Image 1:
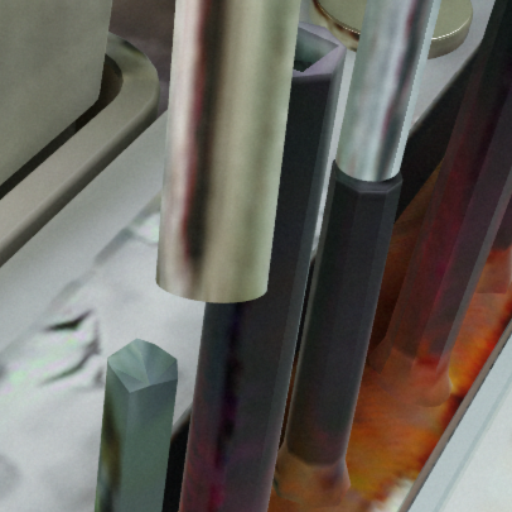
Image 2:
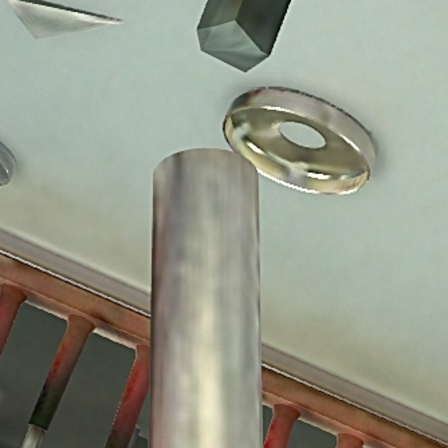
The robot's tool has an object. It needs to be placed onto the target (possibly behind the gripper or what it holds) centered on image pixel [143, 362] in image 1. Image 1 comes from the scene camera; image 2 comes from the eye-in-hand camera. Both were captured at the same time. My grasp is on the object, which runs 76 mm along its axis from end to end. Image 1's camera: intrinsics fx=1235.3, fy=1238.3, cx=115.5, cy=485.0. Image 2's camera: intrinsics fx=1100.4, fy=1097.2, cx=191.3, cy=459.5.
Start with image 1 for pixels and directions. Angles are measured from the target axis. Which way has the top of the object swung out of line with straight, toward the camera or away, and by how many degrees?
Away from the camera, 22°
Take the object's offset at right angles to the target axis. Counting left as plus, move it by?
6.6 mm
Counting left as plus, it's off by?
-6.6 mm
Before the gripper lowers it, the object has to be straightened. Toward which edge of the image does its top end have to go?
Right
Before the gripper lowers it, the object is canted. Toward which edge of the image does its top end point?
Left
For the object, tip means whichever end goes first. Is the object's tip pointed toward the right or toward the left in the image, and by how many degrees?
Toward the right, 2°
